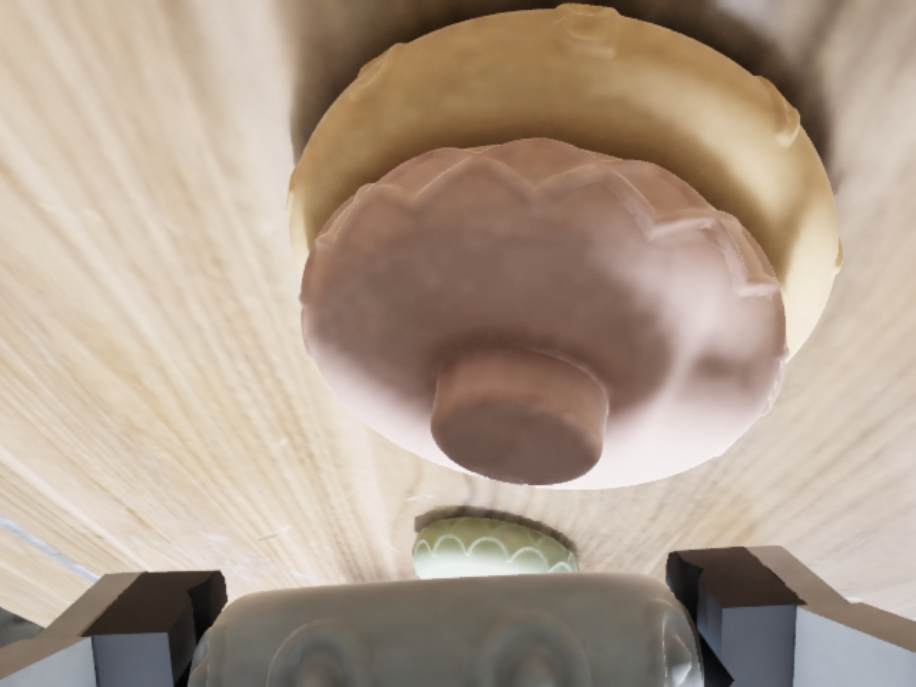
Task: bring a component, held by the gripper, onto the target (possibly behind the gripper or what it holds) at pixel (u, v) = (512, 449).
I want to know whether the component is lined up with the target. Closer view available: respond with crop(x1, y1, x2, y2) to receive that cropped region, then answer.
crop(150, 117, 720, 687)
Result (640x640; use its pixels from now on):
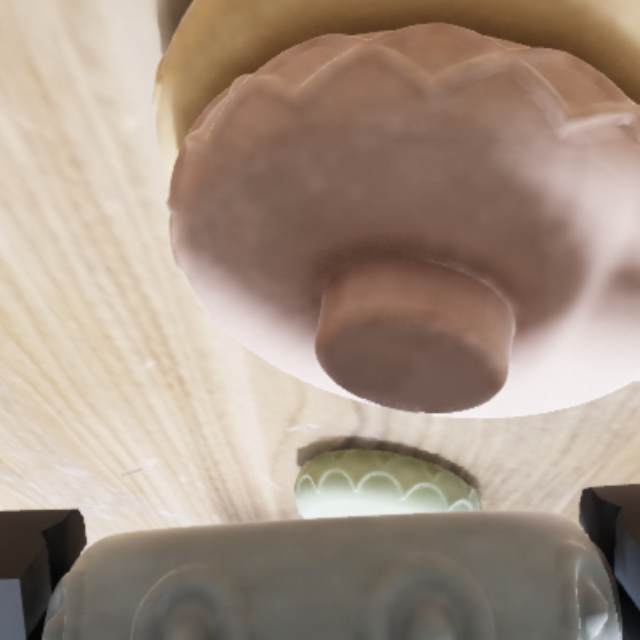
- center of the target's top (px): (407, 373)
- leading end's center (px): (332, 523)
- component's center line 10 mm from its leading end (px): (336, 617)
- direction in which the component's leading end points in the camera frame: [-0.05, -0.92, 0.38]
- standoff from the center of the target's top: 20 mm
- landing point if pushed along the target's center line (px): (362, 375)

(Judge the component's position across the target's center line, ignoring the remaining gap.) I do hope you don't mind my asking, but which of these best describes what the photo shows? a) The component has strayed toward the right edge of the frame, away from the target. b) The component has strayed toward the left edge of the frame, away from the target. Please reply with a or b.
b

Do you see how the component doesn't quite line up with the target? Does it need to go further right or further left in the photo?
It needs to go further right.

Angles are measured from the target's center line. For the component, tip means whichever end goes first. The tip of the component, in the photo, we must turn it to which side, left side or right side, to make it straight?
right

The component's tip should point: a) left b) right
b

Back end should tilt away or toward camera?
toward

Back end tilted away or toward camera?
away

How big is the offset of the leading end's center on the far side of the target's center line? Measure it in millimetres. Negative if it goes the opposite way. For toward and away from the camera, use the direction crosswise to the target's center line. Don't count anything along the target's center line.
3

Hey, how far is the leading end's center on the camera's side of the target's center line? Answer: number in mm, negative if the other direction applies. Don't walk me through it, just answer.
-3
